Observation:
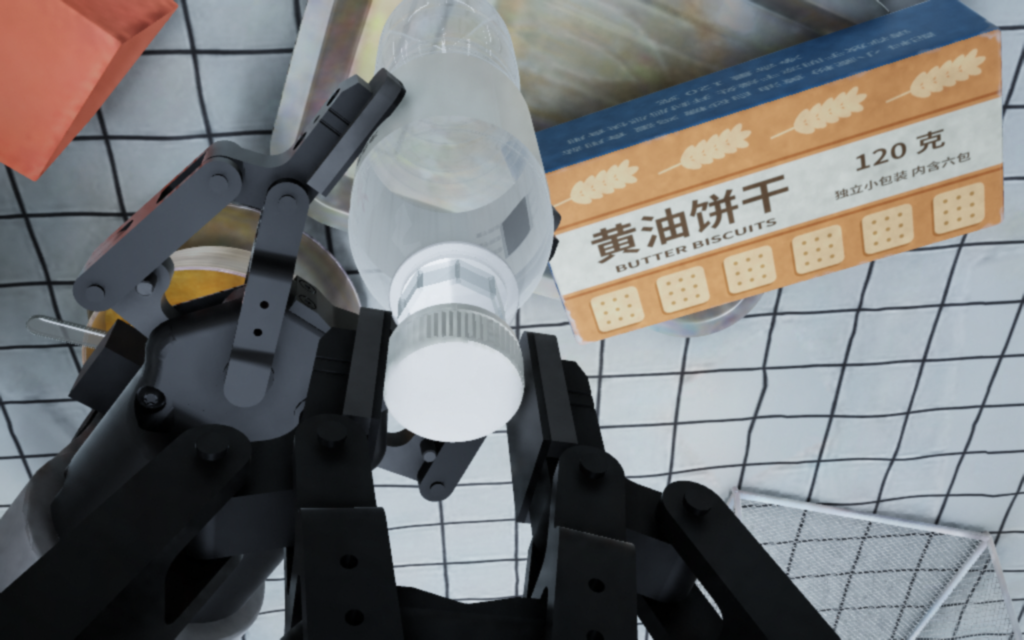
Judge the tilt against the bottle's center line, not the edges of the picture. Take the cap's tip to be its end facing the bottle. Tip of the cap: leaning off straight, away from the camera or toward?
Toward
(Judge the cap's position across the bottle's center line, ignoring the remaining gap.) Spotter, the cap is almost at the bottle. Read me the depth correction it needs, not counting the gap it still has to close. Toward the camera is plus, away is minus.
+2 mm
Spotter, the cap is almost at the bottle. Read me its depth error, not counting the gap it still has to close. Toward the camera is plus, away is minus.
-2 mm
